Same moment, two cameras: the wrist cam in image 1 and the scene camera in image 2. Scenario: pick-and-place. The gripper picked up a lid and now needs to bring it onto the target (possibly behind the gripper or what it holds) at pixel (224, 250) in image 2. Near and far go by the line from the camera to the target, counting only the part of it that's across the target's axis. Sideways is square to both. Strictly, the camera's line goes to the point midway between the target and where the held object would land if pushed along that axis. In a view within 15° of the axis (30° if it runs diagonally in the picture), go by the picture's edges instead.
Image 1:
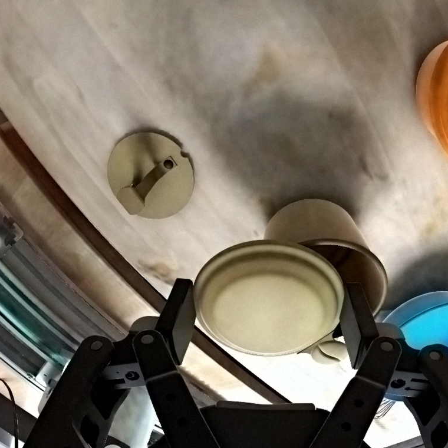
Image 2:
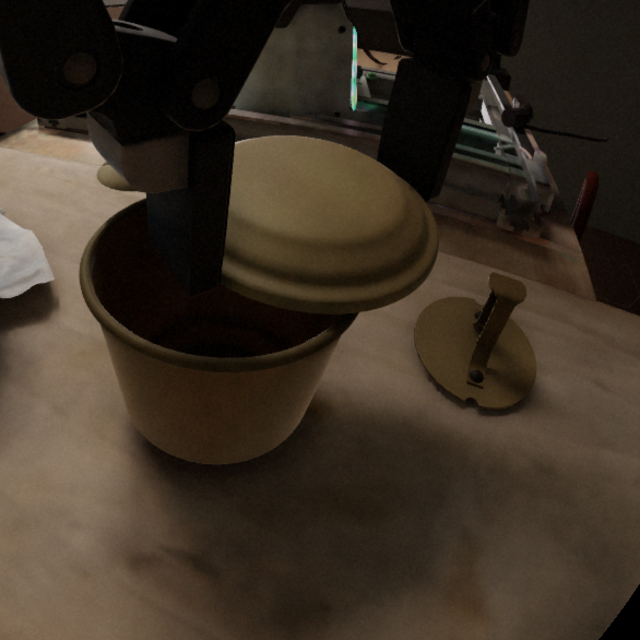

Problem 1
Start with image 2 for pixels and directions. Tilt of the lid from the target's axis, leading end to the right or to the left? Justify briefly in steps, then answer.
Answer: Leading end at (303, 208)
10 mm back along its center line: (308, 175)
If it were straight, that would be at (307, 174)
The difference has a component of 1.7 px to the right
At about 3.85 px/mm, that's 1.7 / 3.85 = 0.4 mm
Its tail end leans asin(0.4 / 10) = 2° that way, so its leading end points to the left
Answer: Left
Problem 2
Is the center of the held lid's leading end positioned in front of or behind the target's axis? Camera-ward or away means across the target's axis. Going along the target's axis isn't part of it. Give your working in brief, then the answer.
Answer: Image 2: leading end at (303, 208), target at (224, 250)
Image 1: leading end at (268, 305), target at (320, 299)
Let g be the gap along the axis, d the offset away from image 2's camera, and s the offset to the right in image 2
s ≈ 19.4 mm
In image 2 it looks 11.5 mm out along the axis: 0.81 g + 0.59 d - 0.07 s = 11.5
In image 1 it looks -25.2 mm across the axis (right is positive): -0.79 d - 0.61 s = -25.2
Solving: g = 3.6 mm, d = 16.9 mm
Answer: Behind
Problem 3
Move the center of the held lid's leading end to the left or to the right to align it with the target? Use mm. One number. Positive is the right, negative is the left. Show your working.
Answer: Leading end at (303, 208), target at (224, 250)
Gap along the axis ≈ 3.5 mm
Pushed straight on, it lands at (302, 220)
Its miss has a component of 75.2 px to the right
Scale that way ≈ 3.87 px/mm
Offset = 75.2 / 3.87 = 19.4 mm
Answer: -19.4
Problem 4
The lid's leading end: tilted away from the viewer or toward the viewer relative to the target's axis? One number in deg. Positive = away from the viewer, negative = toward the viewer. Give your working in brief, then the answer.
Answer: Leading end at (303, 208)
10 mm back along its center line: (308, 175)
If it were straight, that would be at (307, 174)
The difference has a component of 0.8 px toward the viewer
At about 1.77 px/mm, that's 0.8 / 1.77 = 0.5 mm
Its tail end leans asin(0.5 / 10) = 3° that way, so its leading end points away from the viewer
Answer: 3
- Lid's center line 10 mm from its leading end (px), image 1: (268, 320)
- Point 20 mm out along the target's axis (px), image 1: (325, 330)
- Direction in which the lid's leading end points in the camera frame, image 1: [0.00, -0.50, 0.87]
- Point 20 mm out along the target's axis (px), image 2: (225, 176)
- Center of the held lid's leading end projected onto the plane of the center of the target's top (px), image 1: (268, 300)
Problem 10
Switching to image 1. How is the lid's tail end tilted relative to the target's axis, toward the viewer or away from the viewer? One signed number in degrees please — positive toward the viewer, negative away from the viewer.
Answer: 4
